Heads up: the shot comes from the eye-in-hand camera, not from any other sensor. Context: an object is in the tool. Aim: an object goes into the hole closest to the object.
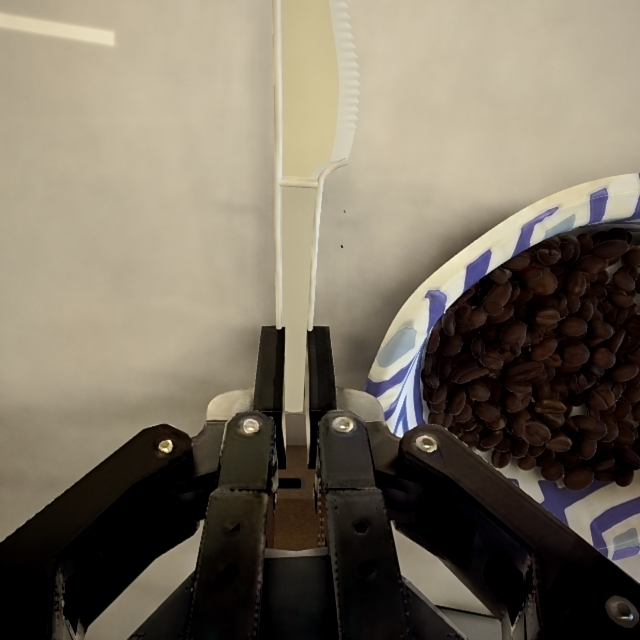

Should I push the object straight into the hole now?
Not yet. Tilt the object's back end 7.9 degrees away from the camera, pivoting on its leading end. Twist it 5.9 degrees counterclockwise, as seen from its back end. Move the object 1.6 mm left and 3.8 mm away from the camera. Then guide it straight in.
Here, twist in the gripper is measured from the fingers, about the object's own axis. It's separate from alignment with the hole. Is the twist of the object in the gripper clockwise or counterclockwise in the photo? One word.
clockwise
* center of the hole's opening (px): (284, 483)
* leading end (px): (292, 413)
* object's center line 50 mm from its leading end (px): (295, 288)
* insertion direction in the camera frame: [-0.06, 0.87, 0.50]
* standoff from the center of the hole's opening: 35.0 mm
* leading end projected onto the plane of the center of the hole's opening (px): (288, 491)
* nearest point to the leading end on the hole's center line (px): (288, 406)
